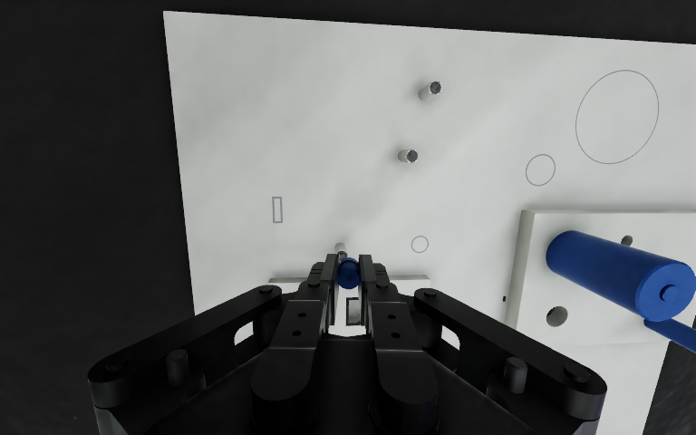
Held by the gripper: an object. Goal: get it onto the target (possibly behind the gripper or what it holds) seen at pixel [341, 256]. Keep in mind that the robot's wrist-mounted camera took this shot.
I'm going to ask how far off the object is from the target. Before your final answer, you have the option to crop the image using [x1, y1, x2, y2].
[300, 240, 400, 340]
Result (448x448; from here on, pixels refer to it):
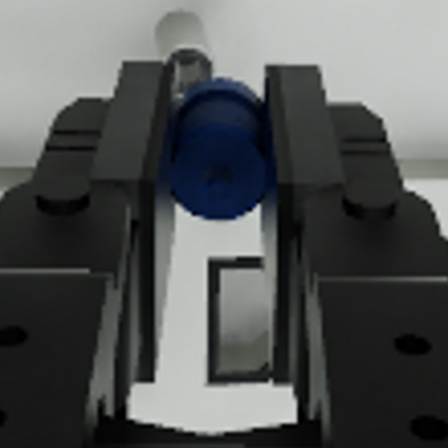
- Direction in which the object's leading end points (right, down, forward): [0.01, -0.22, 0.98]
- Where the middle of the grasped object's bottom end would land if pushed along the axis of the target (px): (207, 72)
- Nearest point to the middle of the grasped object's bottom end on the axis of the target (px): (198, 120)
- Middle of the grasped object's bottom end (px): (220, 121)
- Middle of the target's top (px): (188, 71)
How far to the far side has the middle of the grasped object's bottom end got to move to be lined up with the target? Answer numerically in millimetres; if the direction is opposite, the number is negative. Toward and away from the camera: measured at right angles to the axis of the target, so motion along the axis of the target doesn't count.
-0.9
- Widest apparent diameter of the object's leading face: 96 px
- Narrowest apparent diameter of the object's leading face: 90 px
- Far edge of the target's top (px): (194, 97)
